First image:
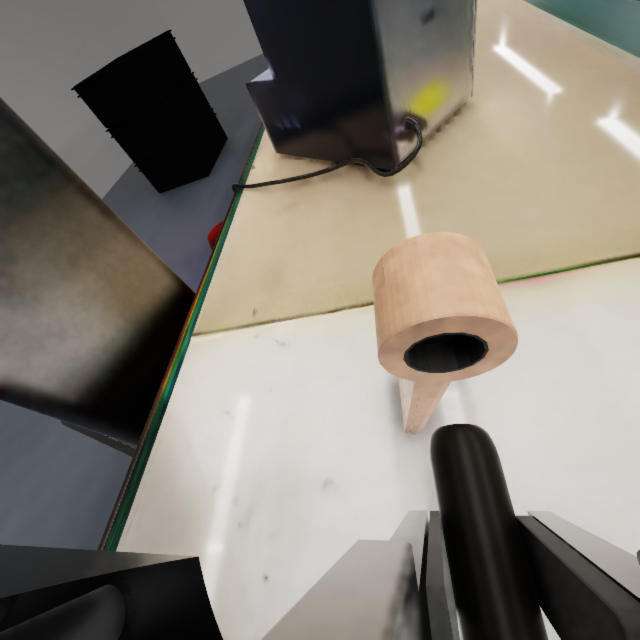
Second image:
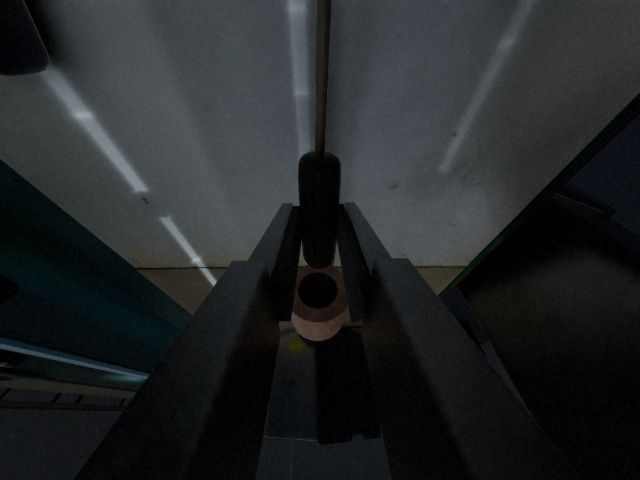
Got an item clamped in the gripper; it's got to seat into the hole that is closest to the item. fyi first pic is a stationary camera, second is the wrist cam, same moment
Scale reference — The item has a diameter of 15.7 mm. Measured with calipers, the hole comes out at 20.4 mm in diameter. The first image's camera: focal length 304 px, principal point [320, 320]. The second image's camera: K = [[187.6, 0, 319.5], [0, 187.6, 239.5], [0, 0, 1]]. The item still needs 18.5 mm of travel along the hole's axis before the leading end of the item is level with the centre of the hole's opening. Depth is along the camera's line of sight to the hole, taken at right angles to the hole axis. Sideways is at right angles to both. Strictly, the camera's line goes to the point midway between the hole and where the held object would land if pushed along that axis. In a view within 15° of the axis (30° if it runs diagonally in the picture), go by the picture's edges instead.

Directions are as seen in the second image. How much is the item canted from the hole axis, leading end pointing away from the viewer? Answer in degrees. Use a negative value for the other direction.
+2

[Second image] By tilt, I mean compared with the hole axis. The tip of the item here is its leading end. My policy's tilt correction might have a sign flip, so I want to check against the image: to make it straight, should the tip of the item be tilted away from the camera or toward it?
The tip should be tilted toward the camera.

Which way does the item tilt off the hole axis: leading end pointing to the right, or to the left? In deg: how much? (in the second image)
0°

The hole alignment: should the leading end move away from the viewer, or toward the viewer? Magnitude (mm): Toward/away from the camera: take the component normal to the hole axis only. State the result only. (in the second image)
toward, 7 mm

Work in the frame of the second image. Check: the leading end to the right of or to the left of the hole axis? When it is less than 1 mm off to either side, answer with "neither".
neither

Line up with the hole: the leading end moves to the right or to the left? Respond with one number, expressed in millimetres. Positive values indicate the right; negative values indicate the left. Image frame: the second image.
0

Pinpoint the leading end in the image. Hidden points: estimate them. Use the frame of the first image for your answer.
[457, 429]

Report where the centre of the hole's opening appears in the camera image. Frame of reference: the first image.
[444, 354]

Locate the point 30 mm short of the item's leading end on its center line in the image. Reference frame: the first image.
[490, 580]

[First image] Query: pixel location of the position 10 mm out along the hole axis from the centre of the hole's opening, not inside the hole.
[452, 388]

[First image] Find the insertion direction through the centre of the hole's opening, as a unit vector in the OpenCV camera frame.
[0.05, -0.80, 0.60]

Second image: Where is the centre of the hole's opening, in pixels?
[317, 289]

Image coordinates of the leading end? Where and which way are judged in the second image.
[318, 259]

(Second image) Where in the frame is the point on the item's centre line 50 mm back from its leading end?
[319, 167]

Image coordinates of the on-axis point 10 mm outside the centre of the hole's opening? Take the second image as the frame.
[317, 279]

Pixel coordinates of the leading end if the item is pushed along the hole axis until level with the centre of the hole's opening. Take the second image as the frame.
[318, 278]

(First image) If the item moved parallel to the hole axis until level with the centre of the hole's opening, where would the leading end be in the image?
[443, 366]
